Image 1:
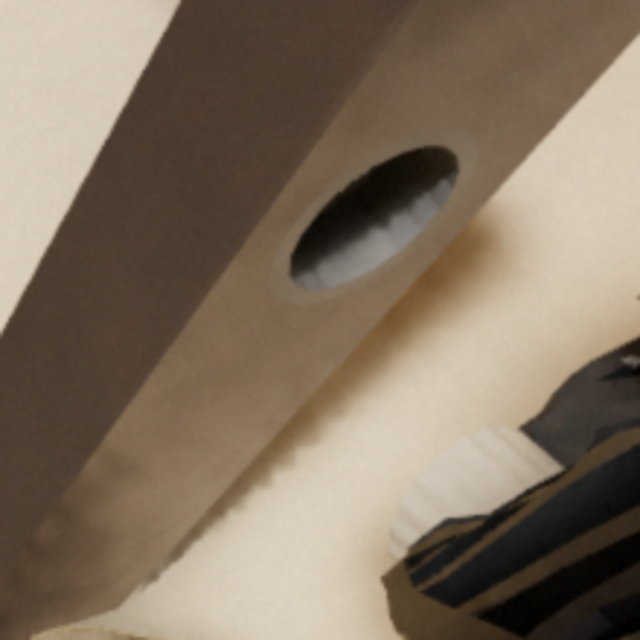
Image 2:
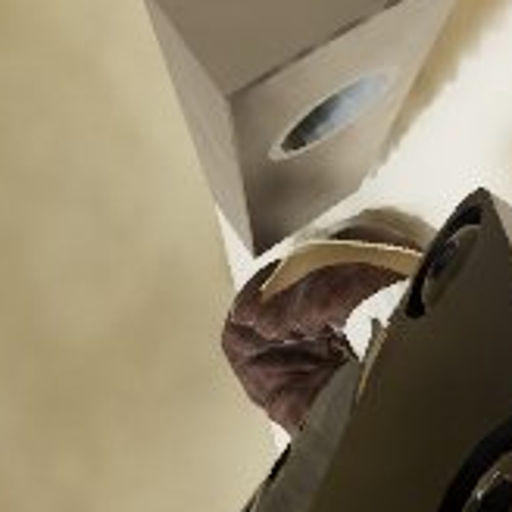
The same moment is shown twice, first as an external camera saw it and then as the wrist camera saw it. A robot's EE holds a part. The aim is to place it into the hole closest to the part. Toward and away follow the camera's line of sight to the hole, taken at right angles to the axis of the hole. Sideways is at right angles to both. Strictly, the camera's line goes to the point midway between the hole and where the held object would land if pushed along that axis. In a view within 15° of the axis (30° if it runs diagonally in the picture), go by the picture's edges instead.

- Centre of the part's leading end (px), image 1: (461, 506)
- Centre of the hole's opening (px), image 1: (374, 222)
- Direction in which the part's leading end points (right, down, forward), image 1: [-0.51, -0.56, 0.66]
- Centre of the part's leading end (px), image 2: (393, 310)
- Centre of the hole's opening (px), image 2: (334, 113)
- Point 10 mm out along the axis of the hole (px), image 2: (375, 168)
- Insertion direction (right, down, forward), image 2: [-0.57, -0.82, -0.04]
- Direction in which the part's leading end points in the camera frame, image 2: [-0.41, -0.82, 0.39]
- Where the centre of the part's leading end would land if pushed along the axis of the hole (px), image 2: (283, 153)
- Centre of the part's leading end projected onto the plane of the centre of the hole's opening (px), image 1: (288, 255)
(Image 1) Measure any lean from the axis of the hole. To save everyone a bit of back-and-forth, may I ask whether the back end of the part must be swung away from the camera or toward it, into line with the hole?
Away
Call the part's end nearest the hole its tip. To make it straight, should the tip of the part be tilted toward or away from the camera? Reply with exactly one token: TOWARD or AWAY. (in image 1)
TOWARD
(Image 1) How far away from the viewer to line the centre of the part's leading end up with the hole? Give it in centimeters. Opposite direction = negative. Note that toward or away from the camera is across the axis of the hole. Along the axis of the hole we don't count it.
+0.54
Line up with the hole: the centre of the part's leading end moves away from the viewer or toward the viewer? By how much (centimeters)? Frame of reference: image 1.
Away, 0.54 cm
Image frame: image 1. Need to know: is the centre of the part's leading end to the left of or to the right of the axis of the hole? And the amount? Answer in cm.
Left, 0.79 cm
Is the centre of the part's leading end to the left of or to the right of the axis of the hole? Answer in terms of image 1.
Left
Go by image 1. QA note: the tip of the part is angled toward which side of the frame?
Left
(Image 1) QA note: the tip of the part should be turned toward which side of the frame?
Right
